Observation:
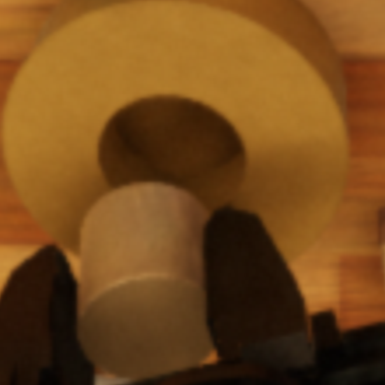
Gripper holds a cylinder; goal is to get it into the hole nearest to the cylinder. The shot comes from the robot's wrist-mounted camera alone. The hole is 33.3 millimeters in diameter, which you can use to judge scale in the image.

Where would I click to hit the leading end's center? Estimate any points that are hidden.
(147, 232)

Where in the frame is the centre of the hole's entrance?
(171, 159)

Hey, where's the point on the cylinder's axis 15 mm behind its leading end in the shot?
(148, 280)

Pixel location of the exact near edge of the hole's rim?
(186, 97)

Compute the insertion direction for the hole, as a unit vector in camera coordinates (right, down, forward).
[0.12, -0.49, 0.86]

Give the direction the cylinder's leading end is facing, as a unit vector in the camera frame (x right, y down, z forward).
[-0.06, -0.52, 0.85]

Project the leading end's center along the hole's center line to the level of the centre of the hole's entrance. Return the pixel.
(153, 209)

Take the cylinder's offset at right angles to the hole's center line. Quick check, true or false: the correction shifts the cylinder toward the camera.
True

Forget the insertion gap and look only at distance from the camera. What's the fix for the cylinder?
Move it toward the camera.

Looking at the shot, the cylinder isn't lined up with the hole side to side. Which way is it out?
Left

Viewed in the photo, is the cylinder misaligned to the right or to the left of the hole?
Left
